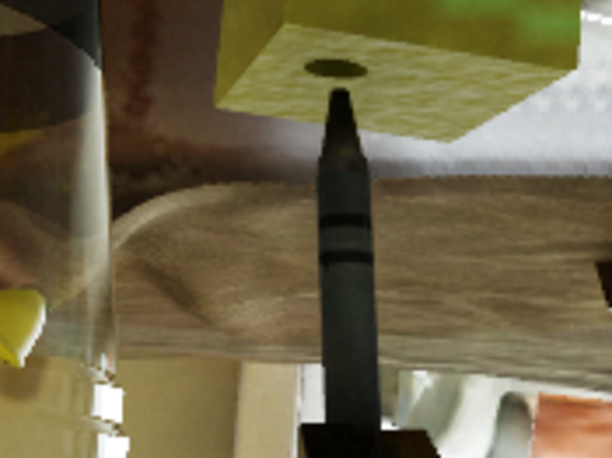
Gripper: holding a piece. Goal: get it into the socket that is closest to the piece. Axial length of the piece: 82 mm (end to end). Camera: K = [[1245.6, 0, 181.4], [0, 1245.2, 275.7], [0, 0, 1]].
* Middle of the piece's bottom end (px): (339, 88)
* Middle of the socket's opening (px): (336, 69)
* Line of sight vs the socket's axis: 71°
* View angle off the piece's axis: 64°
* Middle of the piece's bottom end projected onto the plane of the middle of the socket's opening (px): (340, 73)
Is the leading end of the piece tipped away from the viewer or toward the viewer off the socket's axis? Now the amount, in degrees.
8° away
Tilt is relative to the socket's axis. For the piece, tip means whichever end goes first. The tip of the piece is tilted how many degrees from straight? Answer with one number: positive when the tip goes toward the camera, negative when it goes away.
-8°
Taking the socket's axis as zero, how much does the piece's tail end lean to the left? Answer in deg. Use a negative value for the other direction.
-6
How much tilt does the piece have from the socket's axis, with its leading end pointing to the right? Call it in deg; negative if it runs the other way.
-6
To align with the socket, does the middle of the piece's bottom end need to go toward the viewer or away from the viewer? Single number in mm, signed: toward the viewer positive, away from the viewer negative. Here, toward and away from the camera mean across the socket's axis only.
2
